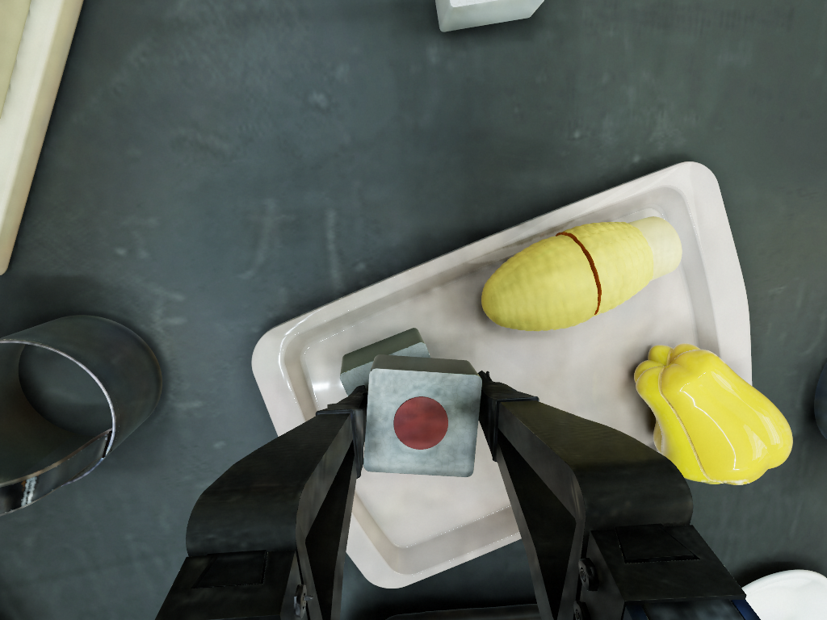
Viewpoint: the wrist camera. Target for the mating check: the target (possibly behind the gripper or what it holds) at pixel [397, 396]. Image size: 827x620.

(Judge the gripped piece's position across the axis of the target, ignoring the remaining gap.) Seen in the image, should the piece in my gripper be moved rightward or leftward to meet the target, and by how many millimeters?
Leftward, 8.0 mm
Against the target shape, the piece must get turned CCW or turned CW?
CCW
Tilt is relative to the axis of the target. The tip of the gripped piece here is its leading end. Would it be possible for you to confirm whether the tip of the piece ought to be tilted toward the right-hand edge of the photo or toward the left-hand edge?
It ought to be tilted toward the left-hand edge.
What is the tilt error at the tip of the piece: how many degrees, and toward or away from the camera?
8.7° away from the camera
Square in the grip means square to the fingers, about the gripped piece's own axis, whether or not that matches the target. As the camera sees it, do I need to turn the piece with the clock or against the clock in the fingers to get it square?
against
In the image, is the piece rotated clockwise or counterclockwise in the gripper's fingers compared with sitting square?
clockwise
